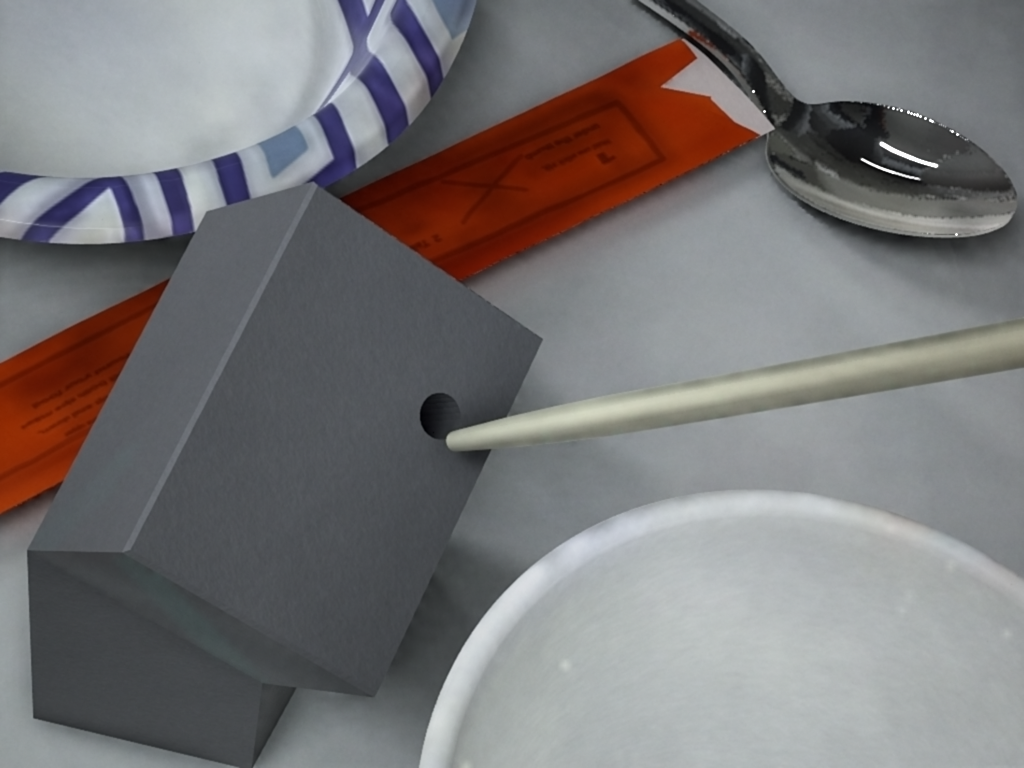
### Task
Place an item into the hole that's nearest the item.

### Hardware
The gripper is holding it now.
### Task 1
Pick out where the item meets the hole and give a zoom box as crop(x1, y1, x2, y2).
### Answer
crop(380, 370, 560, 550)
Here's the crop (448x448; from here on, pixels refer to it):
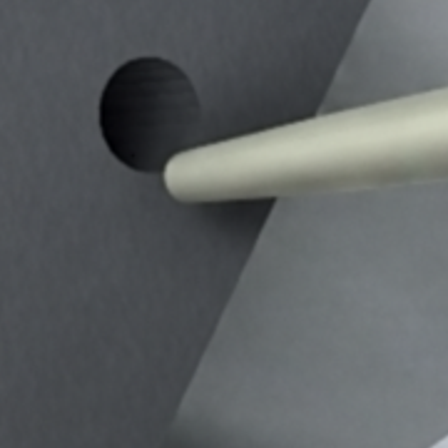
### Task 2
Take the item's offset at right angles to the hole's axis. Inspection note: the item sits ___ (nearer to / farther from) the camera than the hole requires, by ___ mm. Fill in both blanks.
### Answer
Nearer to, 1.2 mm
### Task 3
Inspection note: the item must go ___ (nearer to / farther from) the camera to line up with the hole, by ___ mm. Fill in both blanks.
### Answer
Farther from, 1.2 mm
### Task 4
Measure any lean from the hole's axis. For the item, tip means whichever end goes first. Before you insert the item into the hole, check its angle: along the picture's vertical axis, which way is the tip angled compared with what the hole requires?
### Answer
Down
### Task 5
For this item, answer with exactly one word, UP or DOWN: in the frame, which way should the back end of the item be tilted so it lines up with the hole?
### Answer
DOWN
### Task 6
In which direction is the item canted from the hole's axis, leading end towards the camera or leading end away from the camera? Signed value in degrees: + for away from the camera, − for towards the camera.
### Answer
-5
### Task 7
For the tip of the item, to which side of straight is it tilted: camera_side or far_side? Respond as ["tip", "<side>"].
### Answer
["tip", "camera_side"]
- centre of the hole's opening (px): (149, 114)
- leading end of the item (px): (180, 178)
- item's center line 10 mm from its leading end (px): (287, 159)
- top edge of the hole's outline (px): (145, 56)
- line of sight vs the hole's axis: 30°
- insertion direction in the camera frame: [-0.52, 0.05, 0.85]
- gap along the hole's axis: 5.1 mm
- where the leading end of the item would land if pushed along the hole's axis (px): (135, 181)
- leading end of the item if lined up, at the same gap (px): (195, 111)
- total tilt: 7°
